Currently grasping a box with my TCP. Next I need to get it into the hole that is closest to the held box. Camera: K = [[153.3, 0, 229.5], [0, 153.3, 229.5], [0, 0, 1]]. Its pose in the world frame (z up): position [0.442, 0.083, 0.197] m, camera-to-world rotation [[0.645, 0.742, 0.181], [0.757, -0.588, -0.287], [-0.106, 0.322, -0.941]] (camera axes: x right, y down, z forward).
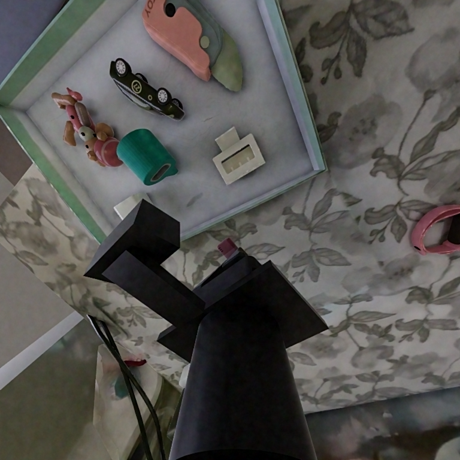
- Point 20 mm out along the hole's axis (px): (174, 187)
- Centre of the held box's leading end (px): (222, 241)
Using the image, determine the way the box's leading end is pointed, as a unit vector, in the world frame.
[-1.00, -0.02, -0.07]
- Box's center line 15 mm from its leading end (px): (230, 250)
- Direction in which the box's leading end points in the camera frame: [-0.65, -0.75, -0.11]
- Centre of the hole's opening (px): (160, 172)
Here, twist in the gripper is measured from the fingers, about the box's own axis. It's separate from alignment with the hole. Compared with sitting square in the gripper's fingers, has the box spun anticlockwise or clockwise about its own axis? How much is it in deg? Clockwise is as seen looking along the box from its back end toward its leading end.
Can't tell exactly from this view: probably between 21° clockwise and 8° anticlockwise. I'd look again from closer, or from another side.
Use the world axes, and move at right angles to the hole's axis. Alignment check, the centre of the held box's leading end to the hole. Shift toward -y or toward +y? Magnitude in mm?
+y, 4.5 mm
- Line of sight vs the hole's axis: 70°
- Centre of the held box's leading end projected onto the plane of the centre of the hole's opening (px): (163, 175)
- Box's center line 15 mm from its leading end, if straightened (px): (229, 250)
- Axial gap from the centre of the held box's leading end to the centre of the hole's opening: 103.1 mm
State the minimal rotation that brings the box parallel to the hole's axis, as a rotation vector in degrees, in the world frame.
[0, 4, -1]
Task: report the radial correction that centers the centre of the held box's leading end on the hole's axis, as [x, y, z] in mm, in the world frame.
[0.0, 4.5, 10.4]
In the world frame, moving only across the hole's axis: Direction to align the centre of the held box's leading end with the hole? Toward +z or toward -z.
+z
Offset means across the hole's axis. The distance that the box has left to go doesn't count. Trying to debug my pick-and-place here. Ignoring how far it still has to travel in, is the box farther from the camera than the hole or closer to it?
Farther
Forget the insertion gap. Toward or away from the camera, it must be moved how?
Toward the camera
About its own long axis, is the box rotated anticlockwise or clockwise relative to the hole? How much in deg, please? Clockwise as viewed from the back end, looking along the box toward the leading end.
Can't tell exactly from this view: somewhere between 10° clockwise and 19° anticlockwise. I'd look again from closer, or from another side.
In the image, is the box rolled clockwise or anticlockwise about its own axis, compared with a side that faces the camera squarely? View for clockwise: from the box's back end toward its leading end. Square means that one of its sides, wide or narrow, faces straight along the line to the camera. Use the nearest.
Anticlockwise
